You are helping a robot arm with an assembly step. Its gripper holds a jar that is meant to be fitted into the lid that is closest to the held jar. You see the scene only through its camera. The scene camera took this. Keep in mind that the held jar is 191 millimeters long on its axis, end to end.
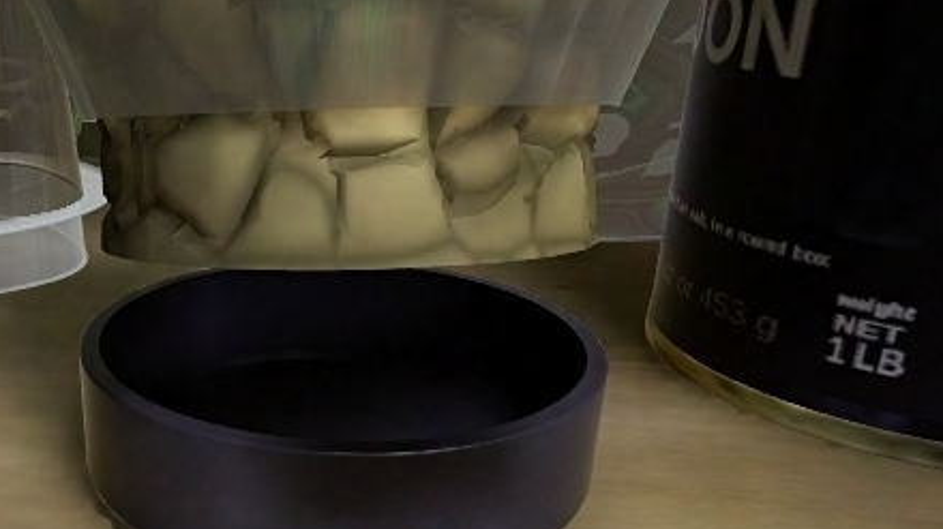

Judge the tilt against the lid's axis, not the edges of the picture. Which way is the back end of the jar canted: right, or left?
It's canted left.
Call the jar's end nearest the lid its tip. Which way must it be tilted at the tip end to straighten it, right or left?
left
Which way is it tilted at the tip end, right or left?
right
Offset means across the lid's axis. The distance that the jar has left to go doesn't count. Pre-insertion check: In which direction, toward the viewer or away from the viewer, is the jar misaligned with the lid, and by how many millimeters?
Toward the viewer, 2.7 mm
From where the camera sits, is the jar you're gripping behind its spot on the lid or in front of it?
In front
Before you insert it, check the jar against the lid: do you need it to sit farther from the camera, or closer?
Farther
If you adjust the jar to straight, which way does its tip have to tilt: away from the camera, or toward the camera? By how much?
Away from the camera, 10 degrees
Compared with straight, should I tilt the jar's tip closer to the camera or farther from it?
Farther from the camera.
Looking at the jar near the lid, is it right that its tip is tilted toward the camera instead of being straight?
Yes
